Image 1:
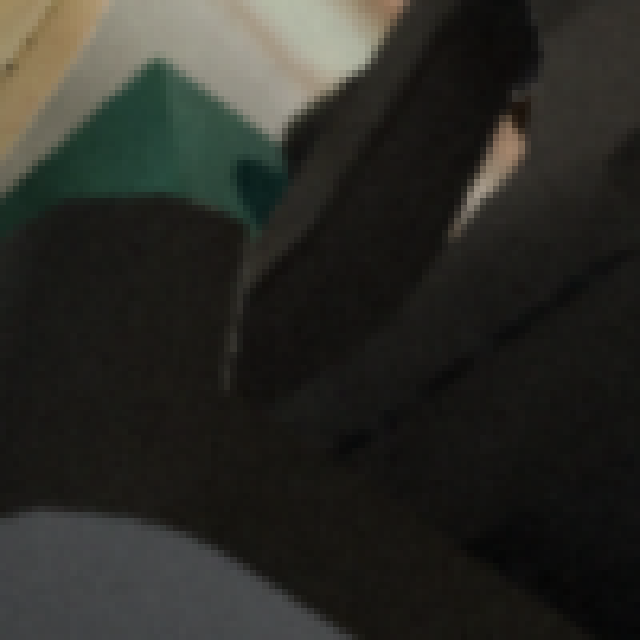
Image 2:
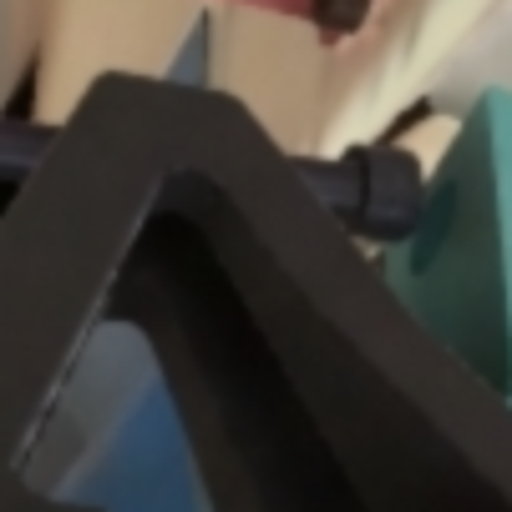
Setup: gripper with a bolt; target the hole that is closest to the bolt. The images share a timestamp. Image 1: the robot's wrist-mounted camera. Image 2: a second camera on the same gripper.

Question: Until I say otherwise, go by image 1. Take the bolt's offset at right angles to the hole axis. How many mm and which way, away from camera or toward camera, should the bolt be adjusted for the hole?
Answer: 2 mm toward the camera.
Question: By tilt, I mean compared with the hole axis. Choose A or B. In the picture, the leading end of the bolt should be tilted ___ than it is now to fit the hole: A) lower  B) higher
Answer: A
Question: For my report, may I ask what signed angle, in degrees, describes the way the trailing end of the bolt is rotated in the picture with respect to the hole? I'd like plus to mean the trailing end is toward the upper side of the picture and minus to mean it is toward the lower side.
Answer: -4.2°
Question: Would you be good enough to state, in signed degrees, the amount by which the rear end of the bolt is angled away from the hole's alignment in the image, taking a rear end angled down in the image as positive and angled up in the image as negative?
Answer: +4.2°
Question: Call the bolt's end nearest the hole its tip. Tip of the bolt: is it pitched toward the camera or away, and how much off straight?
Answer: Away, 16.6°
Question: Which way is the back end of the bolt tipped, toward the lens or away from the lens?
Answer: Toward the lens
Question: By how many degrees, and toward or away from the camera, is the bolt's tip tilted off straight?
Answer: 16.6 degrees, away from the camera.
